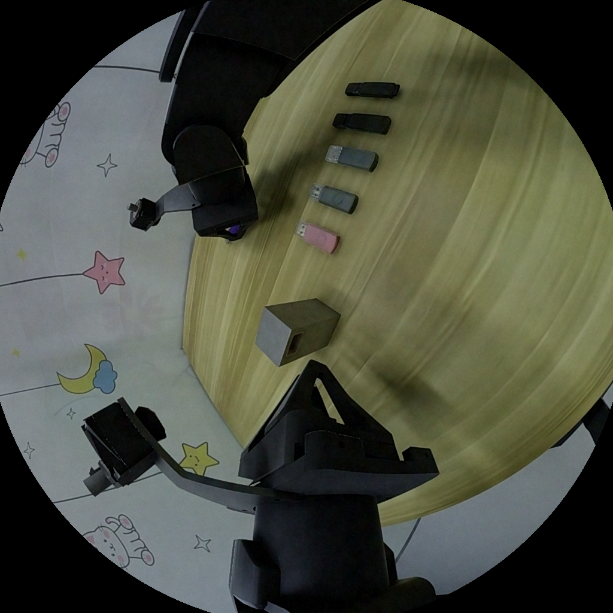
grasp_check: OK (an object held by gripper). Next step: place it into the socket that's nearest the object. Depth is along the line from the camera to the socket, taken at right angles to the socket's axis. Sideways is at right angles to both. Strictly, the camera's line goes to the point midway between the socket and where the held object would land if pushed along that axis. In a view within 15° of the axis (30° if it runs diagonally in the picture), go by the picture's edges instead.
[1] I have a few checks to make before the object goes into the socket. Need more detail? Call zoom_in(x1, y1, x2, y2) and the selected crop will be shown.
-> zoom_in(270, 320, 370, 420)
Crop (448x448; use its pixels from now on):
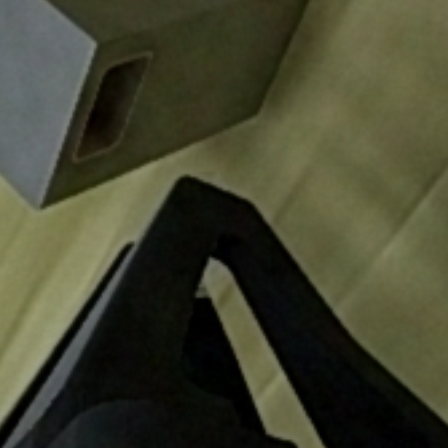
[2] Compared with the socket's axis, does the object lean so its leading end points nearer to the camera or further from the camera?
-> further
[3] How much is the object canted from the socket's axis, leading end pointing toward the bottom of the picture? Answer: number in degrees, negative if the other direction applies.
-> -15
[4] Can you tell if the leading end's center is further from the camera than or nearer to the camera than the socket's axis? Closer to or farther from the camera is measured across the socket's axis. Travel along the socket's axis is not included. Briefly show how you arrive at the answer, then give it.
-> Leading end at x=180, y=202, socket at x=112, y=108
Gap along the axis ≈ 16.0 mm
Pushed straight in, it lands at x=118, y=148
Its miss has a component of 31.4 px further from the camera
Scale that way ≈ 2.51 px/mm
Offset = 31.4 / 2.51 = 12.5 mm
Answer: further
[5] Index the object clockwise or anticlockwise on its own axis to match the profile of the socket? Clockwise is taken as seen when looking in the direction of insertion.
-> anticlockwise
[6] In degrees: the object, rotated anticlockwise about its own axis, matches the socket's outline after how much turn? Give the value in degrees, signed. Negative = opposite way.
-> 9
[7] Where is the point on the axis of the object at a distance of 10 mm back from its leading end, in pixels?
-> x=206, y=245
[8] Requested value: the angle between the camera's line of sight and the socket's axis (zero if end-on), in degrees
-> 63
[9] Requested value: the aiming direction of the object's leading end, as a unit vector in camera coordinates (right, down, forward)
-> [-0.44, -0.60, 0.67]
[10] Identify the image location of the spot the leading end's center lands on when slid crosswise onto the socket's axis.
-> x=177, y=164
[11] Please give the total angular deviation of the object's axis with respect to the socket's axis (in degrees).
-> 18
